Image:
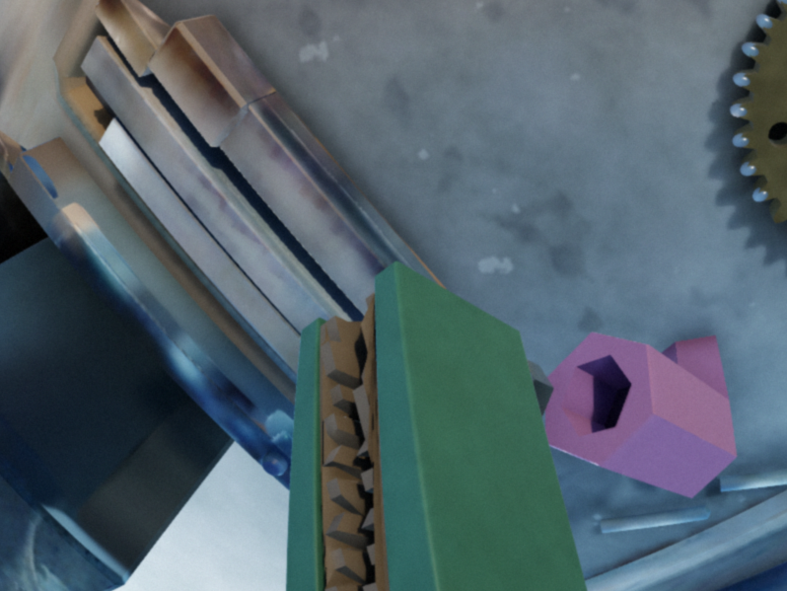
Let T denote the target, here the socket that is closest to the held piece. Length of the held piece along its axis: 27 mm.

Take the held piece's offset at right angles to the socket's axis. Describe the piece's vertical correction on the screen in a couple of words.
Move it up

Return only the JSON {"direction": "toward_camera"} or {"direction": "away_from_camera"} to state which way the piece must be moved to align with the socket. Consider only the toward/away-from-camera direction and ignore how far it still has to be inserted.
{"direction": "away_from_camera"}
